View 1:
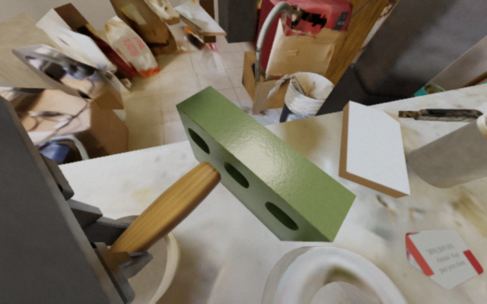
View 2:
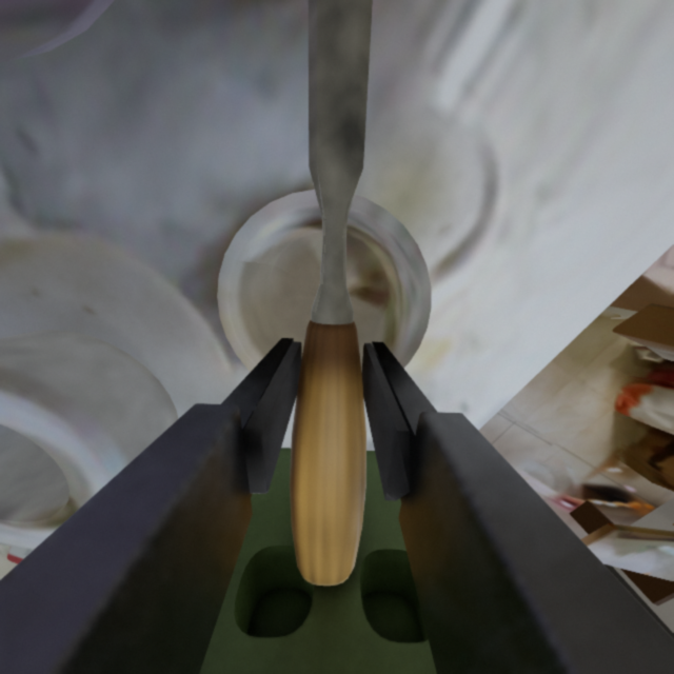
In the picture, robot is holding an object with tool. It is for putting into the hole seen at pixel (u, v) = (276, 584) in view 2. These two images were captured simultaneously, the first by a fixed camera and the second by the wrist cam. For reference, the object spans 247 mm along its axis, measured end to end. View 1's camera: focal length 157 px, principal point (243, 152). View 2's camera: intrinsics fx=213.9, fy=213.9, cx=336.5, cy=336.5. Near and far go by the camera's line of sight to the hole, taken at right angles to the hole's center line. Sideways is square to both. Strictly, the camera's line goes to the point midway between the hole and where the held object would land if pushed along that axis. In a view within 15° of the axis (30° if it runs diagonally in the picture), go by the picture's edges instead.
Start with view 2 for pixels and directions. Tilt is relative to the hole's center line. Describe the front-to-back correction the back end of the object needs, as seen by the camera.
Leaning toward the camera
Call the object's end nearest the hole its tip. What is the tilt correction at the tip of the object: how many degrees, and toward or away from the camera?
4° away from the camera
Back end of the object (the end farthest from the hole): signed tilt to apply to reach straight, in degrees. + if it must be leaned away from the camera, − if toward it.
-4°
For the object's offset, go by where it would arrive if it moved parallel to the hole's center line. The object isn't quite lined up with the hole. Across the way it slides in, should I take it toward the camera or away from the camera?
toward
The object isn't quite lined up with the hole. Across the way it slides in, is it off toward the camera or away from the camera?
away
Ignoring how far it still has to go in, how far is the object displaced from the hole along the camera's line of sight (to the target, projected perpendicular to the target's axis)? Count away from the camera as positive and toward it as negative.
+0.8 mm
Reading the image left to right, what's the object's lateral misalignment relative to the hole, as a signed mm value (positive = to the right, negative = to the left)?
+21.1 mm
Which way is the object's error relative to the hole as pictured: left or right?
Right
